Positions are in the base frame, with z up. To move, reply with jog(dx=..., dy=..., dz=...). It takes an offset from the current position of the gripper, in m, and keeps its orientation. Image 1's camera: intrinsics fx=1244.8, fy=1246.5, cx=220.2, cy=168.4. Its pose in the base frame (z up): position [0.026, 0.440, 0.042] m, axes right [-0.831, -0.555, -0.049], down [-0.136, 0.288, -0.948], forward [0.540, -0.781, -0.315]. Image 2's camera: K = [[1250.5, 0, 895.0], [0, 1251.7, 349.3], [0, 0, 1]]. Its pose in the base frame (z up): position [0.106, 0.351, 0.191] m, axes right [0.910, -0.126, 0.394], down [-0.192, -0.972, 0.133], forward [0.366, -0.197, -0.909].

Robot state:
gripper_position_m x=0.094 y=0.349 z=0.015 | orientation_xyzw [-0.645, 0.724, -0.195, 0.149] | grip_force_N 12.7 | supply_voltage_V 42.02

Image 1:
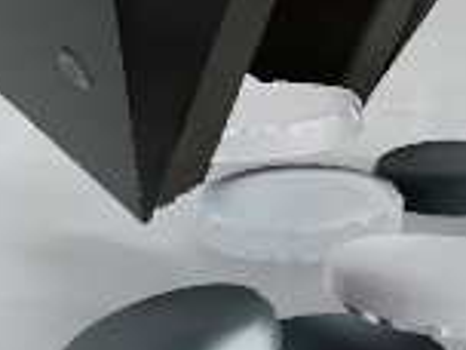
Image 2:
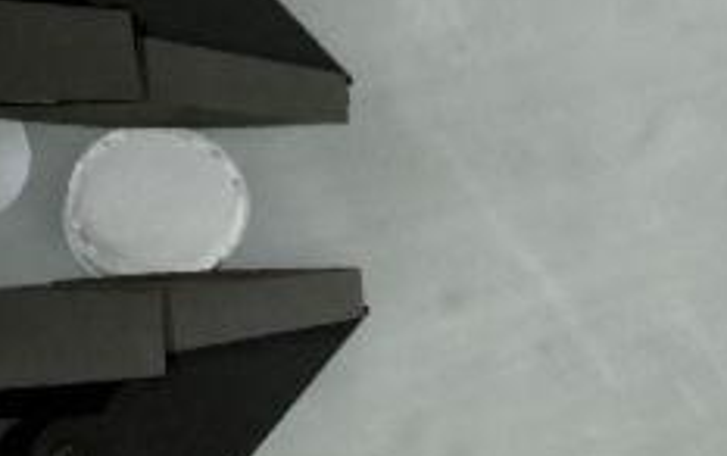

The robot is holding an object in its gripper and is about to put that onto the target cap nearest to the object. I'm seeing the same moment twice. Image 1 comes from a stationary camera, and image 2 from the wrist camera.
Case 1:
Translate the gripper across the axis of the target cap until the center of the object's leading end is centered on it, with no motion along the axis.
jog(dx=-0.003, dy=-0.002, dz=0.000)
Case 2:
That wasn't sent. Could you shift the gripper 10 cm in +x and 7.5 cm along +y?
jog(dx=0.100, dy=0.075, dz=0.000)
